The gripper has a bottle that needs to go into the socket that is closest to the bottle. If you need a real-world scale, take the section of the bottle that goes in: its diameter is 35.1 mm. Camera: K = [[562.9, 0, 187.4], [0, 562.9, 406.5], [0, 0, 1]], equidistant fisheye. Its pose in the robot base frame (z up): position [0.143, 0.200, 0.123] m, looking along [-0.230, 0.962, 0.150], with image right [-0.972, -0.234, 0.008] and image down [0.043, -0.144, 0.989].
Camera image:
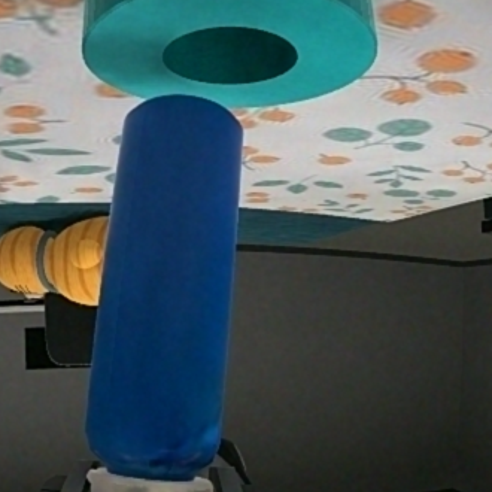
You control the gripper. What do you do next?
Swing the bottle's back end 5° right and 11° to the far side, pivoting on its leading end. Shift the bottle 13.9 mm right. Then guide it straight in.

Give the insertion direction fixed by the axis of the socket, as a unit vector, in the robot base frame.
[0.00, 0.00, -1.00]

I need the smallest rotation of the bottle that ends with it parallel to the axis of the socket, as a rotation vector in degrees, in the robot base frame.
[-9, -8, 0]

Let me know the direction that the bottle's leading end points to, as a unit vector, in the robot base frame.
[-0.14, 0.15, -0.98]
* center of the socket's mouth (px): (230, 58)
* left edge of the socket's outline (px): (162, 59)
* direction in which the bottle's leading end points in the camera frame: [0.09, -1.00, 0.03]
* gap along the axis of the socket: 22.3 mm
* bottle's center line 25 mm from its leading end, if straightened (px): (184, 203)
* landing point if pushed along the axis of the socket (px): (183, 57)
